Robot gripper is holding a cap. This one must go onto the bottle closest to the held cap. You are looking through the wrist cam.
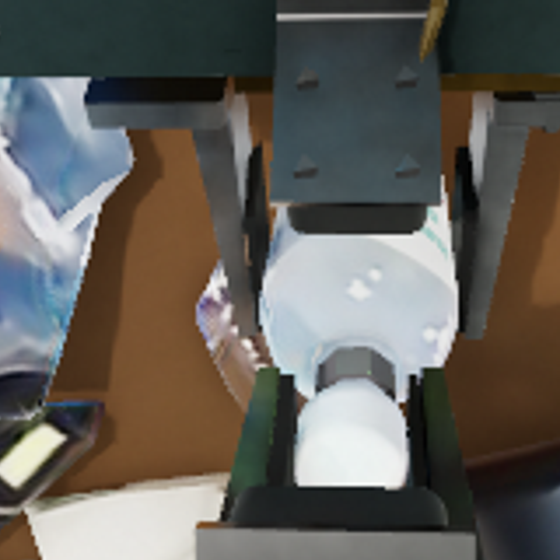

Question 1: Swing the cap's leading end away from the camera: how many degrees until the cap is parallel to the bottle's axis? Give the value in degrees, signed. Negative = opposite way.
-8
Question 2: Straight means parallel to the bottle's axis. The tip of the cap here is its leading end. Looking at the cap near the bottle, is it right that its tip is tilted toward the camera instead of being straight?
No
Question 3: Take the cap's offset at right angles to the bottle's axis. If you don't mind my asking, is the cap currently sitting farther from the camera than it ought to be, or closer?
farther
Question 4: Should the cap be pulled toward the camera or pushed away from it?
pulled
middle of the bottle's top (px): (355, 407)
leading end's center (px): (351, 432)
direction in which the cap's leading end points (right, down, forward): [0.07, -0.35, 0.94]
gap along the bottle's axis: 4.3 mm
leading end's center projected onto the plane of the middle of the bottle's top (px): (351, 418)
